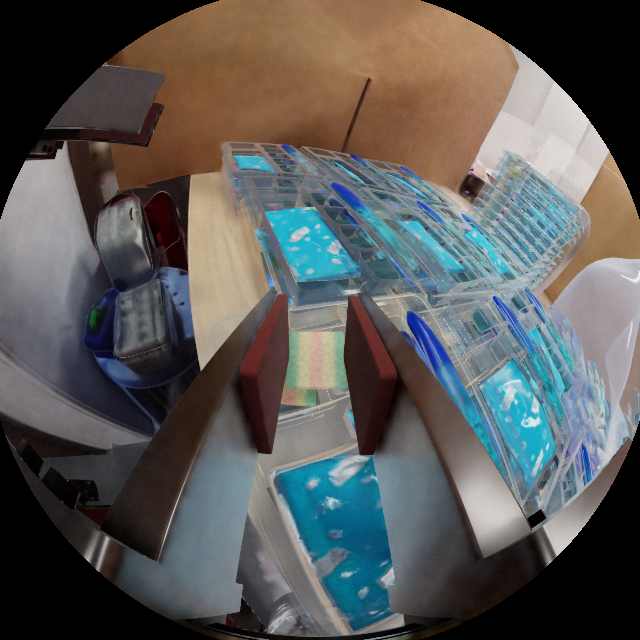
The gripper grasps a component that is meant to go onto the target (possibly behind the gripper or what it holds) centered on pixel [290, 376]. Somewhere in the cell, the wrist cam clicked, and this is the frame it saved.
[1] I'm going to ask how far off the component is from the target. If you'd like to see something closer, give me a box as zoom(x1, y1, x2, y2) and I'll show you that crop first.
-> zoom(210, 330, 370, 490)
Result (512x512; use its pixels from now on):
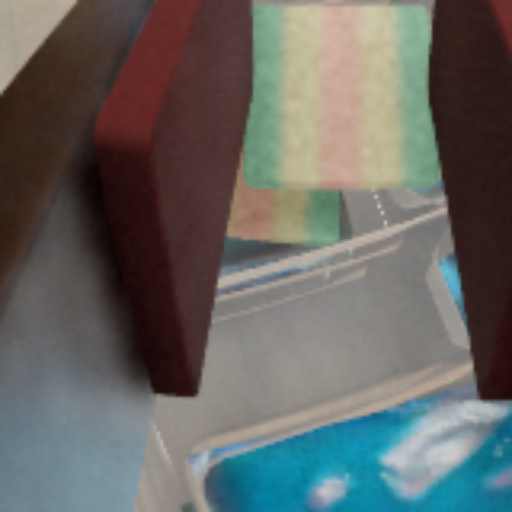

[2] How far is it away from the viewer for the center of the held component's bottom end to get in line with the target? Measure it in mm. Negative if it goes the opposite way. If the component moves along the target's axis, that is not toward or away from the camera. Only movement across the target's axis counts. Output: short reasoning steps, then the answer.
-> Bottom at [340, 98], target at [258, 149]
Gap along the axis ≈ 10.6 mm
Pushed straight on, it lands at [321, 135]
Its miss has a component of 38.1 px away from the viewer
Scale that way ≈ 7.35 px/mm
Offset = 38.1 / 7.35 = 5.2 mm
Answer: -5.2

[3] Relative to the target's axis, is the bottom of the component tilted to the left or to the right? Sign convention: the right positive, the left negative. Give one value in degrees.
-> 10

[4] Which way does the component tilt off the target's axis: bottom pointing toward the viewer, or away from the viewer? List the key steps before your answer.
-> Bottom at [340, 98]
10 mm back along its center line: [342, 60]
If it were straight, that would be at [362, 55]
The difference has a component of 11.3 px toward the viewer
At about 8.38 px/mm, that's 11.3 / 8.38 = 1.3 mm
Its rear end leans asin(1.3 / 10) = 7° that way, so its bottom points away from the viewer
Answer: away
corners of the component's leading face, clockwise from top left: [252, 14], [425, 15], [437, 189], [244, 190]
